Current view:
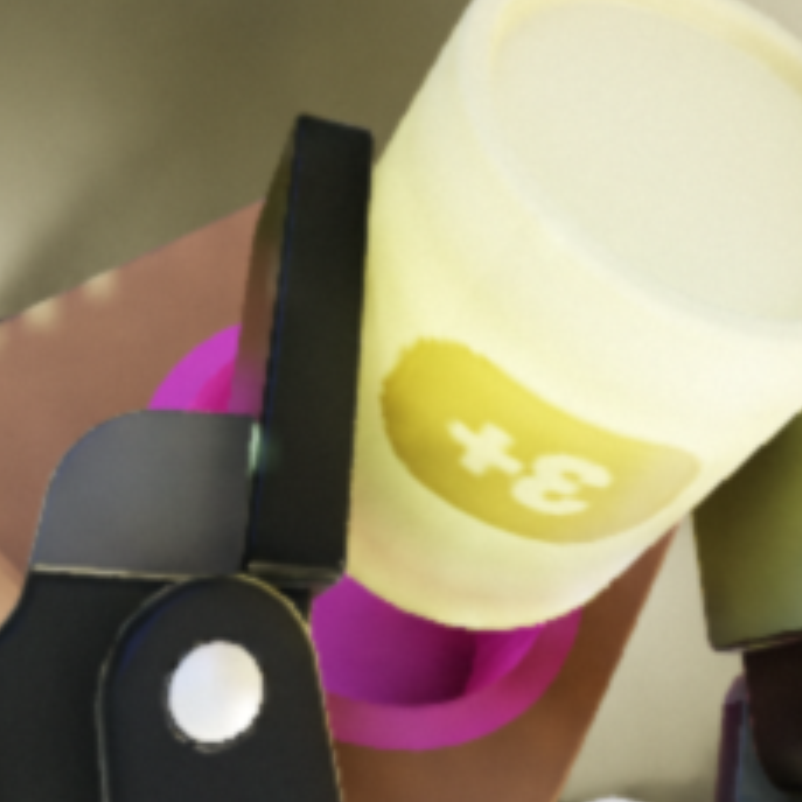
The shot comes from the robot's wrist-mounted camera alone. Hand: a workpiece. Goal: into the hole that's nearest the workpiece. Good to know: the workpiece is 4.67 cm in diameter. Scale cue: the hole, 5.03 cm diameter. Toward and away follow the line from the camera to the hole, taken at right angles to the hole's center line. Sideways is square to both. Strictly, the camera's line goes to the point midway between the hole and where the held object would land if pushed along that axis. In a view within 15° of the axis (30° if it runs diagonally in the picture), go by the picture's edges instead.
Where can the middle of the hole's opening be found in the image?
[378, 492]
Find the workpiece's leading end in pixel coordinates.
[470, 413]
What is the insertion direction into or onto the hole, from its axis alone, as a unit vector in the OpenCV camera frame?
[-0.44, 0.70, 0.56]
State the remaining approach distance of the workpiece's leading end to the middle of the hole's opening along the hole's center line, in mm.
17.2 mm
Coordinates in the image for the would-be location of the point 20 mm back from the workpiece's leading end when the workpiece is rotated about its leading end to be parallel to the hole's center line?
[560, 296]
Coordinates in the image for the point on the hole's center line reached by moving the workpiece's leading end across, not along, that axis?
[439, 408]
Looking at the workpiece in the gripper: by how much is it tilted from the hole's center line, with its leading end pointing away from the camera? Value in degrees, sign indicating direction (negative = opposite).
14
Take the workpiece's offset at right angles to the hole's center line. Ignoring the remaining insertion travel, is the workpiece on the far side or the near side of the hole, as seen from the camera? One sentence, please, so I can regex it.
It is on the far side.
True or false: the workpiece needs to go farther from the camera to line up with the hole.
False
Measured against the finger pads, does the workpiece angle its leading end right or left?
right
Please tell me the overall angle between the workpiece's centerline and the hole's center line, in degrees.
14
